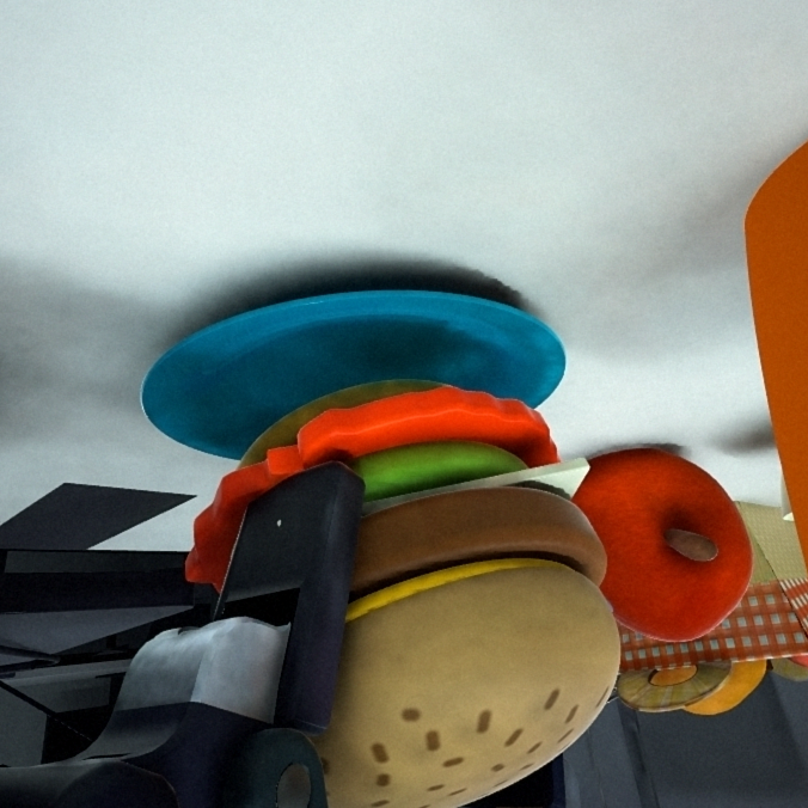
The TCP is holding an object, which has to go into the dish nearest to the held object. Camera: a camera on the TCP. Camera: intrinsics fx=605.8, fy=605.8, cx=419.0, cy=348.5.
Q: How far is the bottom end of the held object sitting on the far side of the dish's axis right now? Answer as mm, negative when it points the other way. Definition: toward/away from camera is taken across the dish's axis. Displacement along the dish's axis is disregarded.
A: -1.2
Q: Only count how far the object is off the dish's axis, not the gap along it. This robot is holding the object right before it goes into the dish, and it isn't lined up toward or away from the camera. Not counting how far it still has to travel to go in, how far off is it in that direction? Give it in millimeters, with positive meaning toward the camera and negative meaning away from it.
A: +1.2 mm
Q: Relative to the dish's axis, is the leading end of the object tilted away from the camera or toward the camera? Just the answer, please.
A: away
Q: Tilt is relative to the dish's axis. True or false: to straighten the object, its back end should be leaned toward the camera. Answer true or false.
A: false
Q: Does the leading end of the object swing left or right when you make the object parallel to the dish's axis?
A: right
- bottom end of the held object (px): (367, 463)
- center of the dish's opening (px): (363, 404)
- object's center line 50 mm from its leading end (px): (430, 694)
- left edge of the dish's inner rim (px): (172, 423)
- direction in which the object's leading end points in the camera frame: [-0.28, -0.69, 0.67]
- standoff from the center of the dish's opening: 15.2 mm
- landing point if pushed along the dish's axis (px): (362, 402)
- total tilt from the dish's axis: 18.7°
